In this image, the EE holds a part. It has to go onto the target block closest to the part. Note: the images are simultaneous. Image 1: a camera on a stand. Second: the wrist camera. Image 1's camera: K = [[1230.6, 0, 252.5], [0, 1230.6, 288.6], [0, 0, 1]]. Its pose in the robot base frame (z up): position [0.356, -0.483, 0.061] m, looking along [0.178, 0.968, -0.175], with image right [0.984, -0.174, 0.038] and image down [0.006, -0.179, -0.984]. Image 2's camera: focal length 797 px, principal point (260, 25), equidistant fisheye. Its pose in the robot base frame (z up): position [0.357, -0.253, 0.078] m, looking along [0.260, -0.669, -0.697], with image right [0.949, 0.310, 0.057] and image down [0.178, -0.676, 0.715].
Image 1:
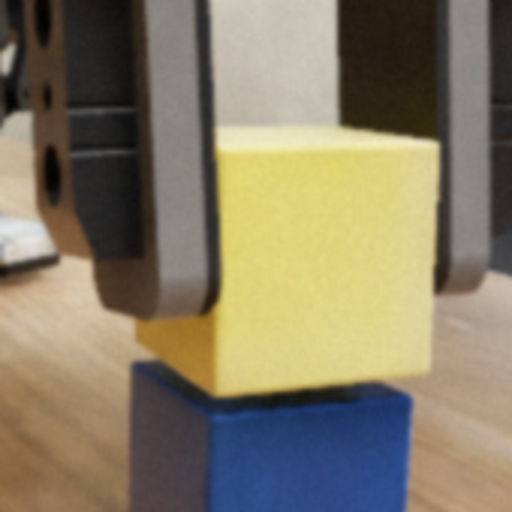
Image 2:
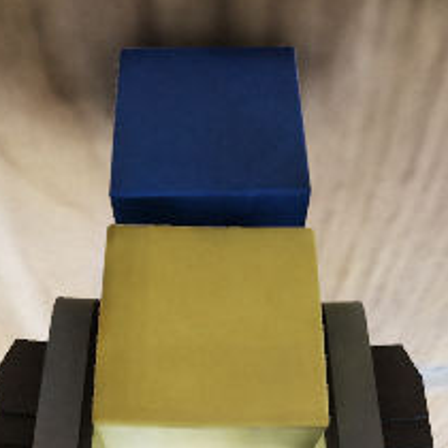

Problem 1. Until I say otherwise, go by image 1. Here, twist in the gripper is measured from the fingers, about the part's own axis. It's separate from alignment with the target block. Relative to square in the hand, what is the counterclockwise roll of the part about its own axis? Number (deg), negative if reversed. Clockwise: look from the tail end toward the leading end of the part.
-1

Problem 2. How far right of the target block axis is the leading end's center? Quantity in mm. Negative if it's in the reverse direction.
1

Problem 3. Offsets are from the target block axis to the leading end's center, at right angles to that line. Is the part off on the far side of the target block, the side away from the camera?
No

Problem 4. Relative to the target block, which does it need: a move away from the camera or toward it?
away

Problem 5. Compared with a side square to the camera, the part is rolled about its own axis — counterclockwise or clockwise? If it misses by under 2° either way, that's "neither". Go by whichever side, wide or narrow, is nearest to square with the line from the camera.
counterclockwise

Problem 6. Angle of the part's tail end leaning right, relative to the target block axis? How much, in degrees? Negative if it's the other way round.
-1
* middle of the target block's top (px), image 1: (266, 376)
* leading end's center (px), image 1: (275, 358)
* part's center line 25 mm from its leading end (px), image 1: (280, 141)
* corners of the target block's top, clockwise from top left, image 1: (127, 359), (311, 346), (417, 395), (210, 414)
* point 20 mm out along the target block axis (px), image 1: (273, 207)
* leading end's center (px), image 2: (209, 270)
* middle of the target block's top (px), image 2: (210, 244)
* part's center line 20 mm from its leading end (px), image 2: (209, 410)
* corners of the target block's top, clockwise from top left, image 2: (106, 195), (313, 192), (296, 281), (125, 284)
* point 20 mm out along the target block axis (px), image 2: (215, 382)
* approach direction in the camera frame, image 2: [-0.06, -0.72, 0.70]
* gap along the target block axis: 3 mm
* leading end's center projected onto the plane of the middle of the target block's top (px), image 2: (208, 253)
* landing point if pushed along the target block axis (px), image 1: (274, 382)

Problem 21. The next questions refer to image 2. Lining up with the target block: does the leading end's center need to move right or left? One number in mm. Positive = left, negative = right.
0

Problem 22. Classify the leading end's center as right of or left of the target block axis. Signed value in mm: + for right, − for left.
0
